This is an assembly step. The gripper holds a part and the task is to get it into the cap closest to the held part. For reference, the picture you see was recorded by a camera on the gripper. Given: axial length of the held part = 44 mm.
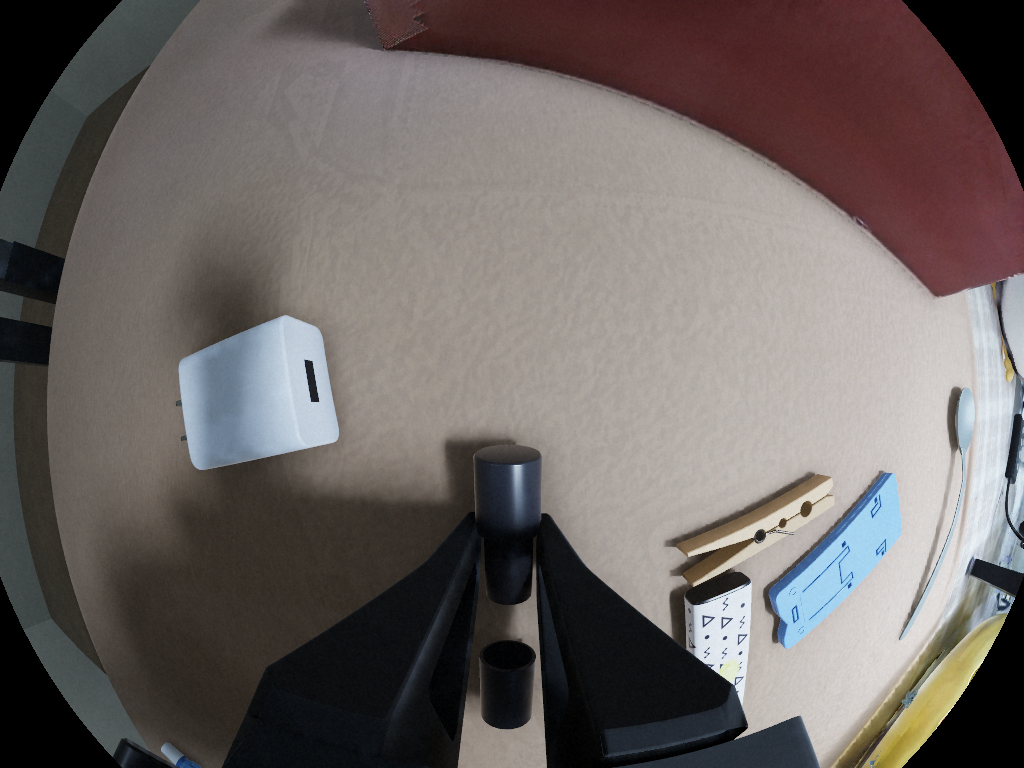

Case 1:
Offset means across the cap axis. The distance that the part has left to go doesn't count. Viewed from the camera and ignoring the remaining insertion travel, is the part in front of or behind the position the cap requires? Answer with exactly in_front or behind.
behind

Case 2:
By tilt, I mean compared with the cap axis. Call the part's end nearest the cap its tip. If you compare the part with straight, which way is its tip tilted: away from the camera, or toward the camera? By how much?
Away from the camera, 9 degrees

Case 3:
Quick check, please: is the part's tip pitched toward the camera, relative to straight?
No

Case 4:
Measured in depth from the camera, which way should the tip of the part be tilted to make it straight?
Toward the camera
